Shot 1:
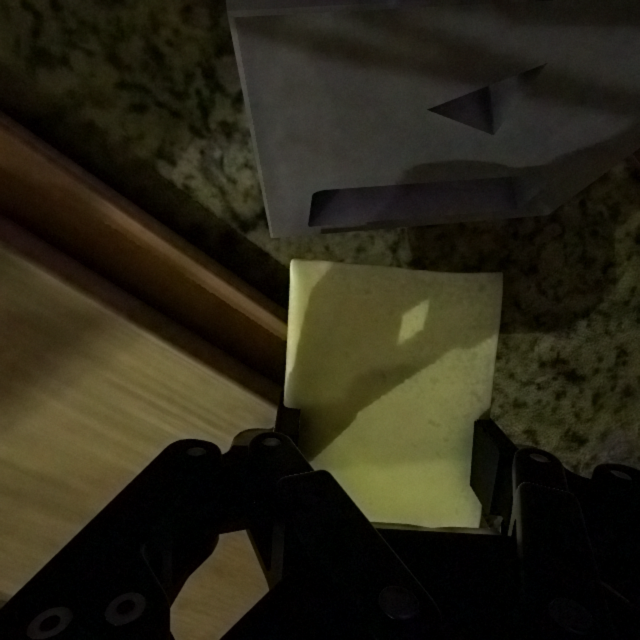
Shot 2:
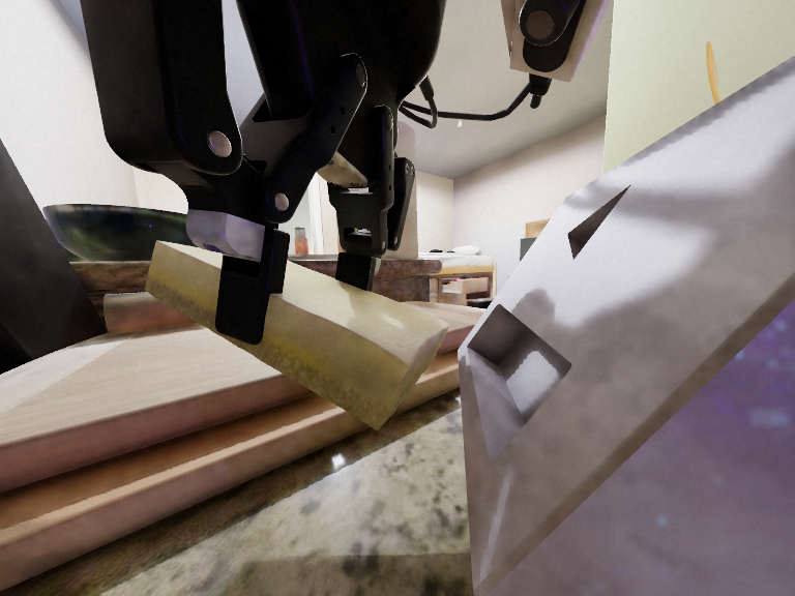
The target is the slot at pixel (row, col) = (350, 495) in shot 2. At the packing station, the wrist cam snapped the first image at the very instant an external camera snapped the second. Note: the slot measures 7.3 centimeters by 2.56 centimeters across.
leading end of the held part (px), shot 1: x=392, y=267
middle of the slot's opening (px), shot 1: x=425, y=201
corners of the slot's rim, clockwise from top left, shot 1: x=310, y=191, x=563, y=171, x=518, y=209, x=308, y=226
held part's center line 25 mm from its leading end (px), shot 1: x=387, y=338
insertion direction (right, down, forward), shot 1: [-0.10, -0.98, 0.17]
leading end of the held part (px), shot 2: x=428, y=361
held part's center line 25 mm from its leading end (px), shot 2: x=373, y=336
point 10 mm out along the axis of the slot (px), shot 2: x=469, y=333
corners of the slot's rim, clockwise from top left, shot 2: x=498, y=302, x=578, y=362, x=489, y=465, x=466, y=346
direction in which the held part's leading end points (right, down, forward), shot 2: [0.88, 0.34, -0.32]
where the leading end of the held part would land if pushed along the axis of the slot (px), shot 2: x=461, y=383
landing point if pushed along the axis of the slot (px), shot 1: x=386, y=227
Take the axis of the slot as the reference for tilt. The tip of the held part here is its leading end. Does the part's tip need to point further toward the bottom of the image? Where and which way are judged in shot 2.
Yes
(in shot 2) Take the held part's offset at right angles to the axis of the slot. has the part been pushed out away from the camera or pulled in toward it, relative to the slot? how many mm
pushed out away from the camera, 13.6 mm
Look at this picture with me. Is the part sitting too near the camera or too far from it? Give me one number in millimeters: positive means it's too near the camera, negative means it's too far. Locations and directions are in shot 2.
-13.6 mm
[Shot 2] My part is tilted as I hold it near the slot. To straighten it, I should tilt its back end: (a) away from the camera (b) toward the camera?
b
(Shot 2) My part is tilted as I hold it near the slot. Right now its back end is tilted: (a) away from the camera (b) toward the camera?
a
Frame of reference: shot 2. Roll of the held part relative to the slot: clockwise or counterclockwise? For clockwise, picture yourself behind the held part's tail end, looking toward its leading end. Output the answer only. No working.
counterclockwise
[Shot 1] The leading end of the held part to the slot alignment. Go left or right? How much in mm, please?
13.7 mm right
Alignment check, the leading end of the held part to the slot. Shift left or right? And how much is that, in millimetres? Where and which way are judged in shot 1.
13.7 mm right
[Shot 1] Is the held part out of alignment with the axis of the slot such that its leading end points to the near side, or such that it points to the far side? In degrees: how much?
10° to the near side
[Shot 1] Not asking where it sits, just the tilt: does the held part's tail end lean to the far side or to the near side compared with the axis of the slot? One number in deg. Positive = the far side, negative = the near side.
10
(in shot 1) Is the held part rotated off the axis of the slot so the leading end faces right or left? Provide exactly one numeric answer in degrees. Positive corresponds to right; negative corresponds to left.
12
